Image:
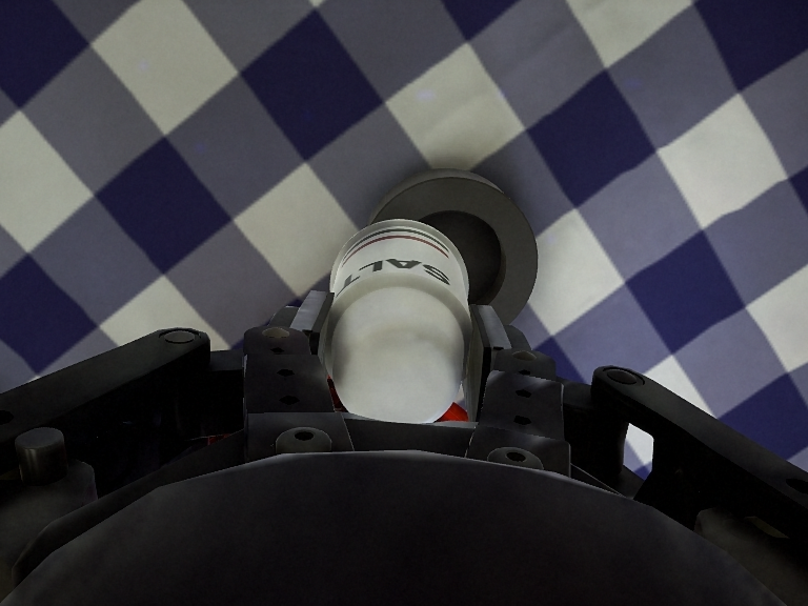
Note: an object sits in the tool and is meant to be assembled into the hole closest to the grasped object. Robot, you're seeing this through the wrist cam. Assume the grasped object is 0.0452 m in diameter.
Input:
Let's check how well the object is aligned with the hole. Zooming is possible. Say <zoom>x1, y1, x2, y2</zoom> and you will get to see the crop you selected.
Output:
<zoom>270, 50, 630, 410</zoom>
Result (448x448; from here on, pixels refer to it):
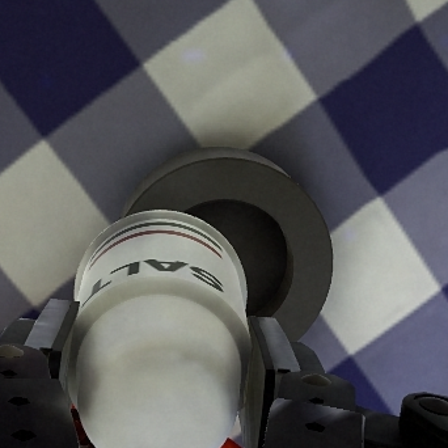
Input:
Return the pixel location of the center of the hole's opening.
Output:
[222, 269]
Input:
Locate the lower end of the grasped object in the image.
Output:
[160, 293]
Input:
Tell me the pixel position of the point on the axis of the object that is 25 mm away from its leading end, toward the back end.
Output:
[159, 325]
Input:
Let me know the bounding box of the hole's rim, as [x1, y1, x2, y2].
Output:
[152, 199, 293, 336]
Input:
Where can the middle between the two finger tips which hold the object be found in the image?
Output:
[158, 346]
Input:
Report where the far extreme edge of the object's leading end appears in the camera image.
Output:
[177, 370]
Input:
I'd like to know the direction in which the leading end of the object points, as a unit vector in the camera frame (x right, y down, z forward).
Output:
[0.00, -0.32, 0.95]
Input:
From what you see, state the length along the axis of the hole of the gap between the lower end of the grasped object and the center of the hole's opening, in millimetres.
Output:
46.0
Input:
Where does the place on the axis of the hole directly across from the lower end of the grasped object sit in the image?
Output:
[238, 316]
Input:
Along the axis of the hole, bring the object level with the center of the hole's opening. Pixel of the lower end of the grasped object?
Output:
[158, 250]
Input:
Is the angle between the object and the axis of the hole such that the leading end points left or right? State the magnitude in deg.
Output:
1.4° right
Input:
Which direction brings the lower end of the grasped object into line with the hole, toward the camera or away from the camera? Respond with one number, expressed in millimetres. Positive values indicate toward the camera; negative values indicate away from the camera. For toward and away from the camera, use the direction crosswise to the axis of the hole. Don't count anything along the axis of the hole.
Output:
-10.7
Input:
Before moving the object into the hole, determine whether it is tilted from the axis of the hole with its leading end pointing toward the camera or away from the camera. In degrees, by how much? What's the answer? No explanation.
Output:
0.3° away
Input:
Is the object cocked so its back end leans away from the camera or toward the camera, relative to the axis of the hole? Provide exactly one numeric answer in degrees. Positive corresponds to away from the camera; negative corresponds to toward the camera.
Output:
-0.3
